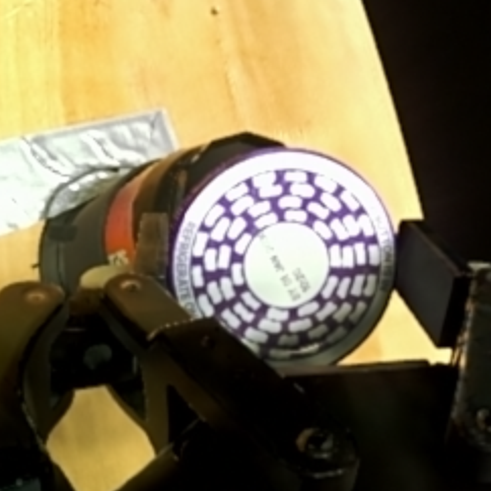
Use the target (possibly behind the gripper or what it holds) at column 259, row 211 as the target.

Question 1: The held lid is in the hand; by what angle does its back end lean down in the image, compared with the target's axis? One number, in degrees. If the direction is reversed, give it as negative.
6
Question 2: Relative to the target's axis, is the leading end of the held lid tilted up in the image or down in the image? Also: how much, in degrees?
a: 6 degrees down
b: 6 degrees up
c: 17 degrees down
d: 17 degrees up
b
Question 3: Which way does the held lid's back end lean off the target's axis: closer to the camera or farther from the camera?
Closer
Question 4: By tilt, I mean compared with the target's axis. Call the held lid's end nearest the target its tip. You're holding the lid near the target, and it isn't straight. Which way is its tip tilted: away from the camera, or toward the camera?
away
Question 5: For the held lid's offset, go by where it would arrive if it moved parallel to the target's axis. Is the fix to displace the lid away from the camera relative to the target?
Yes
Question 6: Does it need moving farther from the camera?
Yes.
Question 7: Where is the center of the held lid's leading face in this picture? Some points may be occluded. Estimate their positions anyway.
(281, 262)
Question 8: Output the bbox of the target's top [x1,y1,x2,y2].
[182, 130, 326, 295]
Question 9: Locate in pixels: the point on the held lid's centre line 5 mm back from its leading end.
(285, 264)
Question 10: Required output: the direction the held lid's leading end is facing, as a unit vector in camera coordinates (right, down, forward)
[-0.06, 0.15, 0.99]
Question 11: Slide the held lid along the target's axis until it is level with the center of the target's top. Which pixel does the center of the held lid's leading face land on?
(228, 276)
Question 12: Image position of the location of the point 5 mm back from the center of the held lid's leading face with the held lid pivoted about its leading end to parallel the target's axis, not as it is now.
(291, 260)
